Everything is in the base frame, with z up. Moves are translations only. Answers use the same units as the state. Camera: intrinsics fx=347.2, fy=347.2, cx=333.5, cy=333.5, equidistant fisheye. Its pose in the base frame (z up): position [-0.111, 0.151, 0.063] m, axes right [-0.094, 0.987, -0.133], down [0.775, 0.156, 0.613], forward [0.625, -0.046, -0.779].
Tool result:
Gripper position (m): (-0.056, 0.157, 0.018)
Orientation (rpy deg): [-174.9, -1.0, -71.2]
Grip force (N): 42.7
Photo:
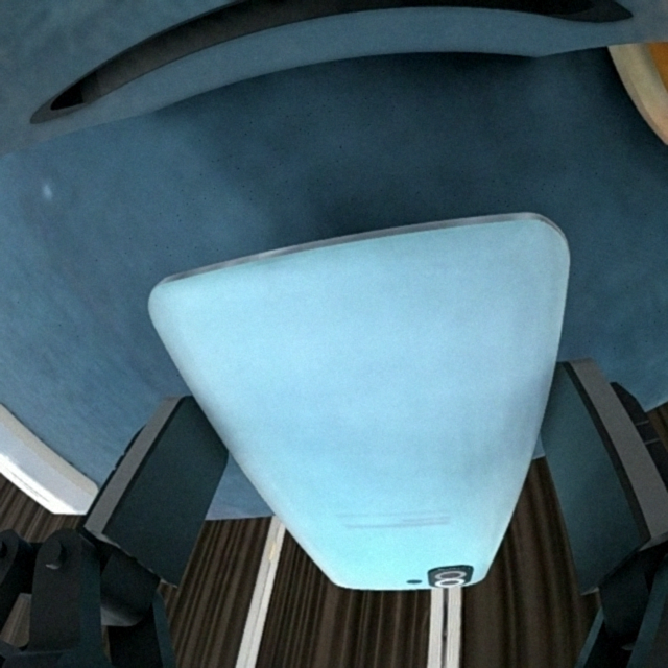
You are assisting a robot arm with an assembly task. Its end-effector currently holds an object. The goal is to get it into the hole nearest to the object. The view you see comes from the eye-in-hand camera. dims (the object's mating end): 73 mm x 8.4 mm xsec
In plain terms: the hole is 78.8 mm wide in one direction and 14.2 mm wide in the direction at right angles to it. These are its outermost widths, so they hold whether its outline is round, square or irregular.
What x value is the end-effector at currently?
-0.056
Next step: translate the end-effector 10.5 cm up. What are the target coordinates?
(-0.056, 0.157, 0.123)
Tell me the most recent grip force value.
42.7 N
